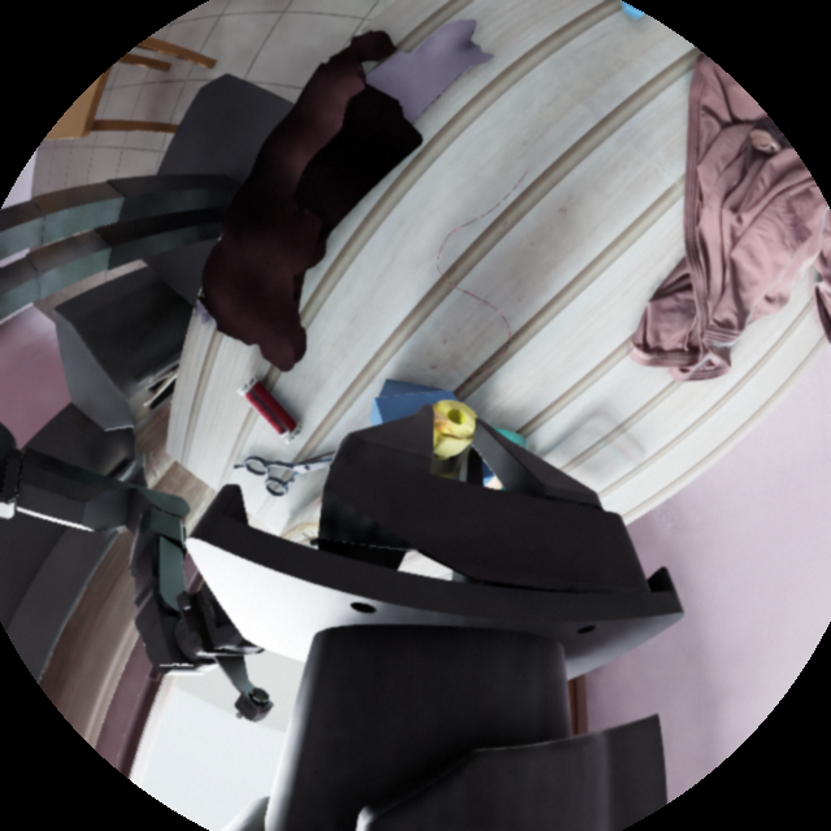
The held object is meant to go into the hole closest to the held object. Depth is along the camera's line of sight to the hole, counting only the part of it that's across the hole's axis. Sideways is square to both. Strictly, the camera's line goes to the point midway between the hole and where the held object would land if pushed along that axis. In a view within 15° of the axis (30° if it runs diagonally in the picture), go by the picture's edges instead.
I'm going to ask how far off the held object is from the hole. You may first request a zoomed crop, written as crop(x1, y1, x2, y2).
crop(370, 370, 500, 500)
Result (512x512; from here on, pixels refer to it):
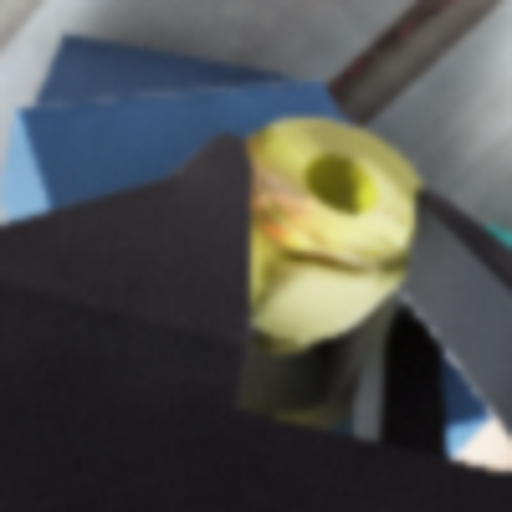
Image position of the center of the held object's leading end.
[269, 309]
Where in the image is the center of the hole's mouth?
[259, 317]
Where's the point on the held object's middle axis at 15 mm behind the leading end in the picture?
[315, 230]
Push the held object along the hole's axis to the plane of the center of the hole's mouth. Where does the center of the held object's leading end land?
[262, 322]
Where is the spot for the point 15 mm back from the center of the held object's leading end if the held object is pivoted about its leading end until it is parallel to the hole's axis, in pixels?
[309, 236]
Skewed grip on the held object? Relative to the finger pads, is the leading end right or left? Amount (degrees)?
4.6 deg left
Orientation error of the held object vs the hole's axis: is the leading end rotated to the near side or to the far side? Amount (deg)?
4.6 deg to the near side
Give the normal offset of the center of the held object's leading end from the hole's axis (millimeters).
1
